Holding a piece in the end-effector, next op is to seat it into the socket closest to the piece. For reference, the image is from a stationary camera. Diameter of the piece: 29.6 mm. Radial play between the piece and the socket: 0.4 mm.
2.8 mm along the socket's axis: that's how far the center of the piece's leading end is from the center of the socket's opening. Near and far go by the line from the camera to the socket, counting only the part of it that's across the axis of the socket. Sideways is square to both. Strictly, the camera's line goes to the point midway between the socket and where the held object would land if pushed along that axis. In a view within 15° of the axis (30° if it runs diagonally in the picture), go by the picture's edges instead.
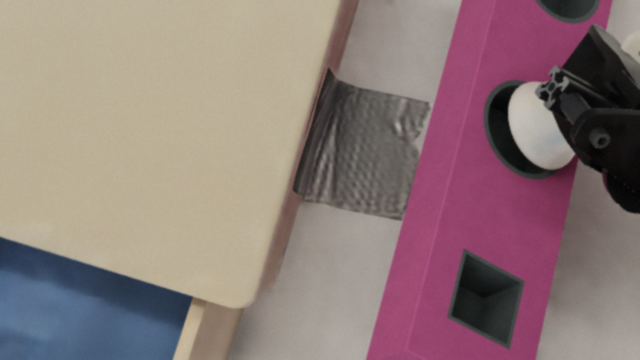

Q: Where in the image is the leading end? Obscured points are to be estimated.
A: (540, 126)

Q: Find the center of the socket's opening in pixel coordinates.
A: (526, 129)

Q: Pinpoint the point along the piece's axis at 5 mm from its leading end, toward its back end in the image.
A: (551, 121)

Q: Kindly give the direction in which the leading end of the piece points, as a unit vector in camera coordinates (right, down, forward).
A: [-0.61, 0.29, 0.74]

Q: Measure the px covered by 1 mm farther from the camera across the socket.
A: 2.3

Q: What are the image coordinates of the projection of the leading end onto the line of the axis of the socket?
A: (531, 126)

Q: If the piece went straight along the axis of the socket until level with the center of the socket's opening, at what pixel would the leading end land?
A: (534, 129)

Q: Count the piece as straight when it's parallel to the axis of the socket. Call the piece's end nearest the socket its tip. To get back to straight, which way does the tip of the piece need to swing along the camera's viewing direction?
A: Away from the camera

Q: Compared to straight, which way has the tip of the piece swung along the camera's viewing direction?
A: Toward the camera

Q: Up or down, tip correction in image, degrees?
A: Down 3°

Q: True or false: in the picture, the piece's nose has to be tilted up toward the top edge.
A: False

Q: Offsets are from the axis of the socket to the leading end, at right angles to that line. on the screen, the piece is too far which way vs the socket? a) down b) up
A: a

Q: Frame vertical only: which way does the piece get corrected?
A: Toward the top

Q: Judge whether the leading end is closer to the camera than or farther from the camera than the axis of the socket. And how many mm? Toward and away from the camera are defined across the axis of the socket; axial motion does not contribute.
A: 3.3 mm farther

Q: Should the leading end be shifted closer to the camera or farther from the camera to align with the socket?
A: Closer
